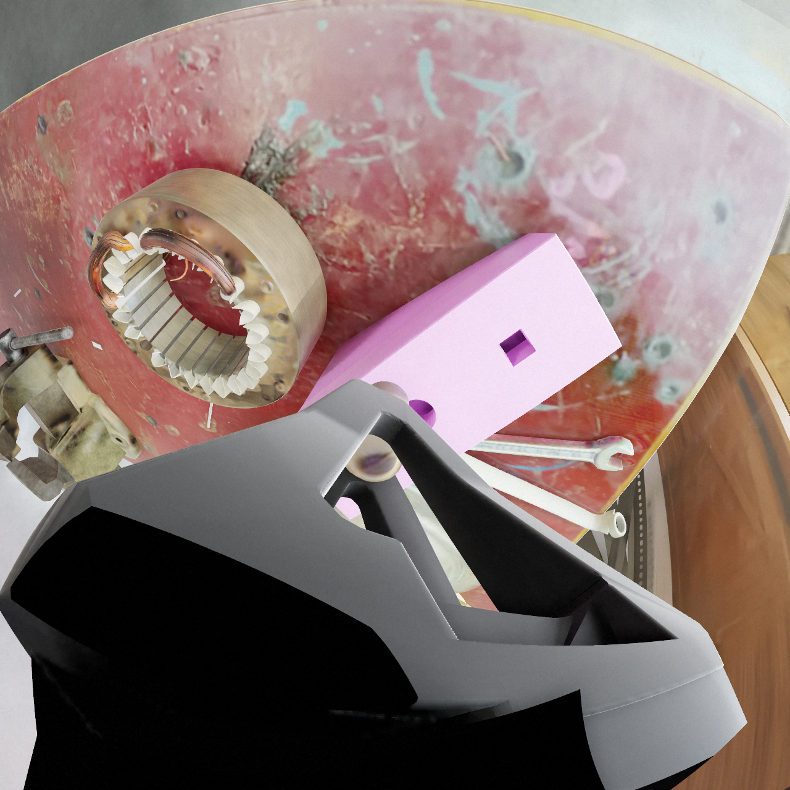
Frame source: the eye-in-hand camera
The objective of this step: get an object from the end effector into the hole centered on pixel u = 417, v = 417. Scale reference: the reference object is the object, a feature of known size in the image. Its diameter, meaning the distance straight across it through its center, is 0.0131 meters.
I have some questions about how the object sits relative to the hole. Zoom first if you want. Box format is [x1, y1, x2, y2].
[250, 210, 560, 520]
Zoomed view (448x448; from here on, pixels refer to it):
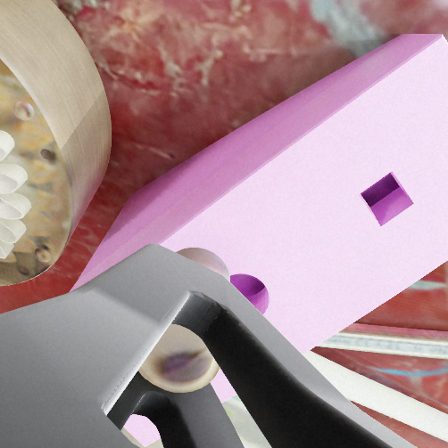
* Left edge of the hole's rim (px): (214, 294)
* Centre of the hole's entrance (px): (241, 299)
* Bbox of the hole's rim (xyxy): [214, 273, 269, 323]
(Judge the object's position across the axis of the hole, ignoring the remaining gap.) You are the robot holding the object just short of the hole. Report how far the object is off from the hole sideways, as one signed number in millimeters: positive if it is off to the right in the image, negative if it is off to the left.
-11 mm
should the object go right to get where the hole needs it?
yes
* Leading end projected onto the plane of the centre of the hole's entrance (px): (213, 219)
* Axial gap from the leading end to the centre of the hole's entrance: 36 mm
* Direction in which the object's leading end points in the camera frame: [0.08, -0.40, 0.91]
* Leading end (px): (195, 279)
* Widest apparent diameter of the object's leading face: 70 px
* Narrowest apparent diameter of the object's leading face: 62 px
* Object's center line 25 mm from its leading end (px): (178, 349)
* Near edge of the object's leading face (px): (200, 247)
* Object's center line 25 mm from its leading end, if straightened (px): (175, 348)
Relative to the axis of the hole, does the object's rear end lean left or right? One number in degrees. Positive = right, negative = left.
1
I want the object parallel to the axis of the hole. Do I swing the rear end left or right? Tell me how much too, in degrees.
Left, 1°
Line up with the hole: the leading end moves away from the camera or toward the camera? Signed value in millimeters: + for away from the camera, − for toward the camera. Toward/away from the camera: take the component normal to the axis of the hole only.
20
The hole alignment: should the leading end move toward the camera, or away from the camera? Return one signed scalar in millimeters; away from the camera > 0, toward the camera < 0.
20
